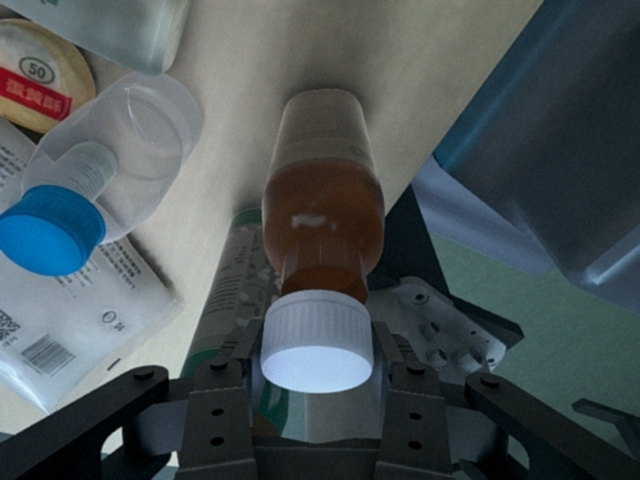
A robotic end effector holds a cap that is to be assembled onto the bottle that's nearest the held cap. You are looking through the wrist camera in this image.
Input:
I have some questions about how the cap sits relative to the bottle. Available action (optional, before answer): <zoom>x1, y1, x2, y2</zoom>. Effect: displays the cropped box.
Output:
<zoom>210, 210, 390, 390</zoom>
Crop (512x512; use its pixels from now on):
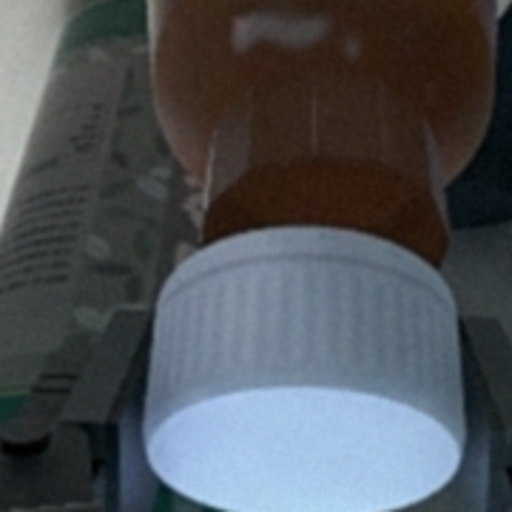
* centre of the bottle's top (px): (323, 246)
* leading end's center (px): (306, 307)
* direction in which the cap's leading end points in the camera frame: [0.01, -0.74, 0.67]
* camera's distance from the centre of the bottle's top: 14.9 cm
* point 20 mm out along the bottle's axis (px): (324, 369)
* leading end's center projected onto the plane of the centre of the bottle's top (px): (307, 274)

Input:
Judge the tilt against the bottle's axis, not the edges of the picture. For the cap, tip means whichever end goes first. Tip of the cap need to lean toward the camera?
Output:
No

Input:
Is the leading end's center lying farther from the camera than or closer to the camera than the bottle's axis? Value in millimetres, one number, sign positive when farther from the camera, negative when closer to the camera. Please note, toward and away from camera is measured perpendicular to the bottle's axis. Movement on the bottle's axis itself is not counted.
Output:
5

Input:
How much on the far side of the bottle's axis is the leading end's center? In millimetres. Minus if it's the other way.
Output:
5

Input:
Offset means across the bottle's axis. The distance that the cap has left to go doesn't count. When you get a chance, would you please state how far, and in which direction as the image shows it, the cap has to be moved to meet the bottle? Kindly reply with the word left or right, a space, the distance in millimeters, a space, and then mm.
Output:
right 2 mm
